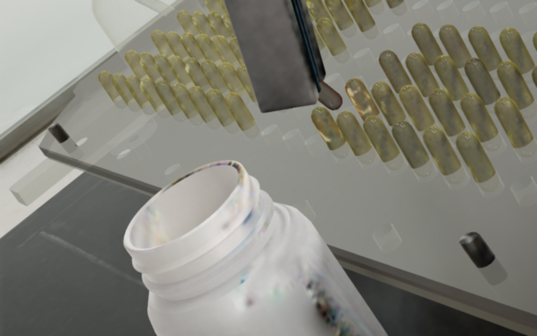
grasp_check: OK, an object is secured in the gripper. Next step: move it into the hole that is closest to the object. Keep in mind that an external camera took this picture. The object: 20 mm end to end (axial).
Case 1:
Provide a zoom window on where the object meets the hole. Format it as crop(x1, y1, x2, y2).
crop(290, 50, 390, 150)
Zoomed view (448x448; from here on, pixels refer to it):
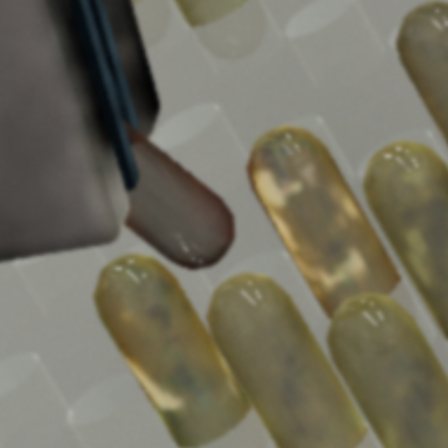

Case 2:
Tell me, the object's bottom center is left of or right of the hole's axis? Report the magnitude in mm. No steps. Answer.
0.8 mm left

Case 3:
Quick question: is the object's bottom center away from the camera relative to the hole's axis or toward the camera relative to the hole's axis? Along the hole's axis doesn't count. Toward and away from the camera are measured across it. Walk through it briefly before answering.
Bottom at (225, 254), hole at (250, 275)
Gap along the axis ≈ 3.5 mm
Pushed straight in, it lands at (248, 291)
Its miss has a component of 12.3 px toward the camera
Scale that way ≈ 5.06 px/mm
Offset = 12.3 / 5.06 = 2.4 mm
Final answer: Toward

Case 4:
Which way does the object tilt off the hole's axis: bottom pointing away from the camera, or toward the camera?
Toward

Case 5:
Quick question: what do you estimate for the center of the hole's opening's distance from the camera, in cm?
45.2 cm

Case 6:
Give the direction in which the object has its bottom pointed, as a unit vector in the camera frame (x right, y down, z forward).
[0.77, 0.60, 0.22]

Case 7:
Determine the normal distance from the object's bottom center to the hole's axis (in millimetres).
2.6

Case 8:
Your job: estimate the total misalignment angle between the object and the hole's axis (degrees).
21
